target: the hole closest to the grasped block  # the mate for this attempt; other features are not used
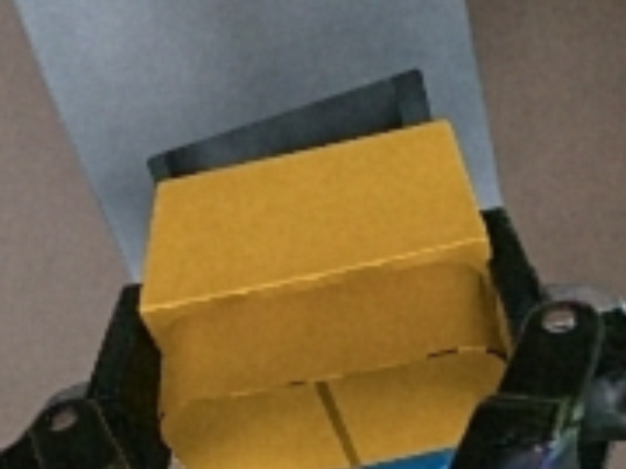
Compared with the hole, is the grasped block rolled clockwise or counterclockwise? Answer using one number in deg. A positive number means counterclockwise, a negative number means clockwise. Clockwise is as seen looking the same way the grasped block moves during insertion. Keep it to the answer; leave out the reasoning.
0
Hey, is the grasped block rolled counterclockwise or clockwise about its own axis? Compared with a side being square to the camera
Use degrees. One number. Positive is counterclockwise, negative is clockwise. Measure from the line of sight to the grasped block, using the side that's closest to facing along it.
+10
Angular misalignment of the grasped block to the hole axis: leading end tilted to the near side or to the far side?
near side
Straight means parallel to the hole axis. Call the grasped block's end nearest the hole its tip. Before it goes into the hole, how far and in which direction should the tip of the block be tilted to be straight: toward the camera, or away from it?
6° away from the camera
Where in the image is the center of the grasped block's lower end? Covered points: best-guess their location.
(317, 208)
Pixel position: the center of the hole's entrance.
(303, 175)
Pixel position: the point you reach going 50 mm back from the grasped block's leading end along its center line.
(335, 395)
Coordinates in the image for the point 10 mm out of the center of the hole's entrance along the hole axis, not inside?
(312, 197)
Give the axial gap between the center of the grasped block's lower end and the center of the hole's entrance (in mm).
16 mm
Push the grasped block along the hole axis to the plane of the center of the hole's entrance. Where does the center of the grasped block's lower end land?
(302, 174)
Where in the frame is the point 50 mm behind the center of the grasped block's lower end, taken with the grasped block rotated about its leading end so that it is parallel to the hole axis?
(385, 357)
